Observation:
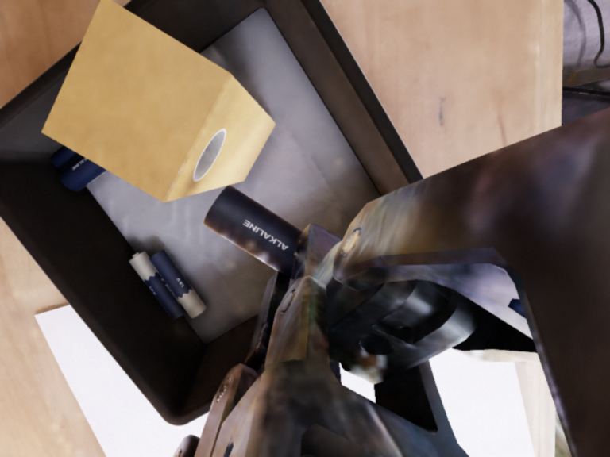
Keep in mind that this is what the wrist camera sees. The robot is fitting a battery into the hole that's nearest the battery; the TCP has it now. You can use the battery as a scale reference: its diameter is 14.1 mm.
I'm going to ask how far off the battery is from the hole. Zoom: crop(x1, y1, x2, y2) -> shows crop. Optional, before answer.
crop(80, 50, 350, 320)
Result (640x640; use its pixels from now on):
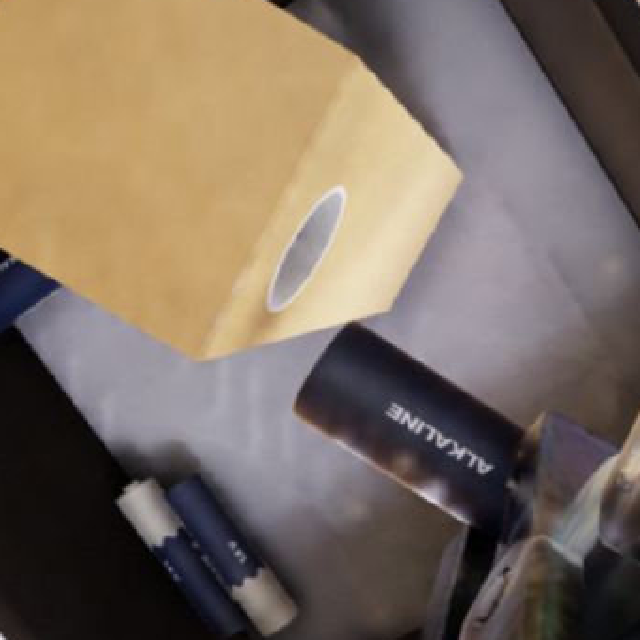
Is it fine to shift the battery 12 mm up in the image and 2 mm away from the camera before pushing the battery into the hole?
No. Tilt the battery's tail end 2° up in the image and 2° towards the camera, pivoting on its leading end. Then make that move, and guide it straight in.
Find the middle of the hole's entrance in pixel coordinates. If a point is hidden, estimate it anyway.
(307, 250)
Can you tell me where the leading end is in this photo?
(321, 365)
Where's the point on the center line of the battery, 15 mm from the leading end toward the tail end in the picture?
(424, 430)
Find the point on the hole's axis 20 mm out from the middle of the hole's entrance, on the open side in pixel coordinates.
(445, 331)
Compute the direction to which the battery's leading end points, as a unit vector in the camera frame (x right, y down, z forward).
[-0.84, -0.54, -0.11]
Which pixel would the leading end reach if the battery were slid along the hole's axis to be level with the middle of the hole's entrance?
(256, 328)
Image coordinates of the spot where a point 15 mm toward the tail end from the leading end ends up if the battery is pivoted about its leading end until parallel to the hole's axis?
(426, 427)
